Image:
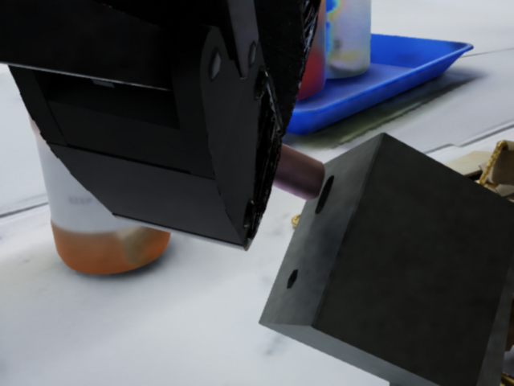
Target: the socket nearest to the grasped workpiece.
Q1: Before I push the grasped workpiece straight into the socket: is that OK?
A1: Not yet. Swing the grasped workpiece's back end 3 degrees toward the top of the picture and 9 degrees further from the camera, pivoting on its leading end. Move the grasped workpiece 2 mm toward the bottom of the picture and 1 mm further from the camera. Then push it straight in.

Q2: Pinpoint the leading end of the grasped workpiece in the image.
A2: (319, 183)

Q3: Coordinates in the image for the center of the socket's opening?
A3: (324, 194)

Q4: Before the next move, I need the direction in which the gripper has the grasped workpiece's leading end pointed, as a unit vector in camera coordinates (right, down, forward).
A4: [0.86, 0.37, 0.35]

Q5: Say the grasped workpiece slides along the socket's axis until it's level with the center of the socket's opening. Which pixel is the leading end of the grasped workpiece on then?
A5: (328, 188)
